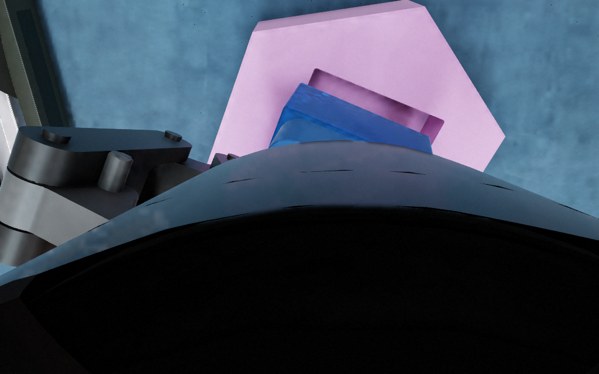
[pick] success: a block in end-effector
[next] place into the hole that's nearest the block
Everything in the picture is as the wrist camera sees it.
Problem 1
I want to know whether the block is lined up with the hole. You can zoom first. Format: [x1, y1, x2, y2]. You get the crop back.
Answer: [140, 24, 490, 374]
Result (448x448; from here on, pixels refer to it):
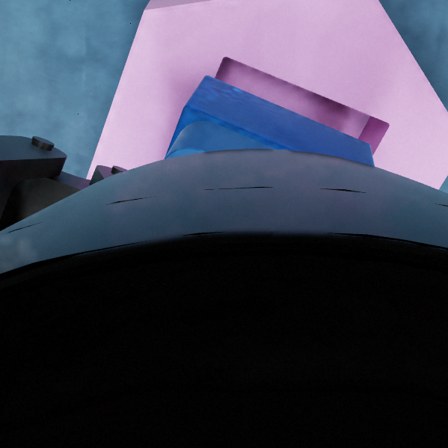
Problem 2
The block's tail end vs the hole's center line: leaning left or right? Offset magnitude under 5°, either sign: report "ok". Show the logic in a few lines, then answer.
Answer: Leading end at (253, 184)
10 mm back along its center line: (250, 195)
If it were straight, that would be at (255, 195)
The difference has a component of 4.6 px left
At about 2.69 px/mm, that's 4.6 / 2.69 = 1.7 mm
Its tail end leans asin(1.7 / 10) = 10° that way, so its leading end points right
Answer: Left
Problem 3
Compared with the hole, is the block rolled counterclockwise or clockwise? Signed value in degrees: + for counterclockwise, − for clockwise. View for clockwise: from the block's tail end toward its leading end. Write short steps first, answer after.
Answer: Across its leading end, its midline runs from (175, 151) to (331, 216)
Matched to the hole, that would run from (176, 149) to (330, 218)
So it's rolled about 1° counterclockwise
Answer: 1
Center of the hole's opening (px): (270, 170)
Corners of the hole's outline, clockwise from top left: (223, 55), (390, 123), (309, 267), (158, 213)
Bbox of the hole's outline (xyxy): [158, 55, 390, 267]
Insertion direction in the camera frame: [0.00, -0.44, 0.90]
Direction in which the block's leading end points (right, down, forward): [0.17, -0.45, 0.88]
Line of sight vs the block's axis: 25°
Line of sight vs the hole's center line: 24°
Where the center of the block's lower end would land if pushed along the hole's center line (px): (251, 171)
